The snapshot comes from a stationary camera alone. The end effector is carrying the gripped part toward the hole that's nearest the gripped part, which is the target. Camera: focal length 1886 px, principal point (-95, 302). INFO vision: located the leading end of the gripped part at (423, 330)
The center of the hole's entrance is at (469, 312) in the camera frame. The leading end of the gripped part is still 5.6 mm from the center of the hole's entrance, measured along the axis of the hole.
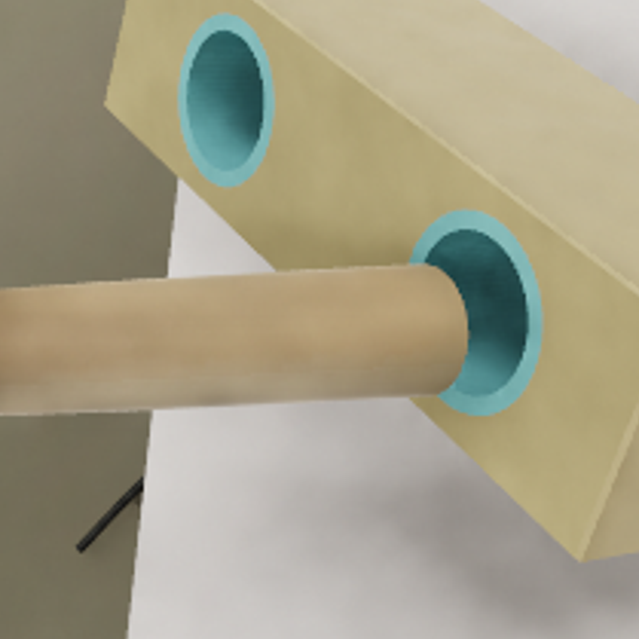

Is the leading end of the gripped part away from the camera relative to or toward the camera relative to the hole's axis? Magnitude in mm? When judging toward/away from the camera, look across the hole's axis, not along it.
Away, 1.2 mm
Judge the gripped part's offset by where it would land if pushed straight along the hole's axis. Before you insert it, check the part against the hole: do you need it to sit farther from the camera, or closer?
Closer
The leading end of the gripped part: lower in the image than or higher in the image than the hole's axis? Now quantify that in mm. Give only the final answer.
Lower, 1.4 mm
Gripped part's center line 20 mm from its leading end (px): (272, 338)
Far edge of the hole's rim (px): (416, 318)
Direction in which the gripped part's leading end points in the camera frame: [0.92, -0.04, 0.40]
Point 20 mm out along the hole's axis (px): (320, 328)
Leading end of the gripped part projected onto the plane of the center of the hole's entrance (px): (464, 325)
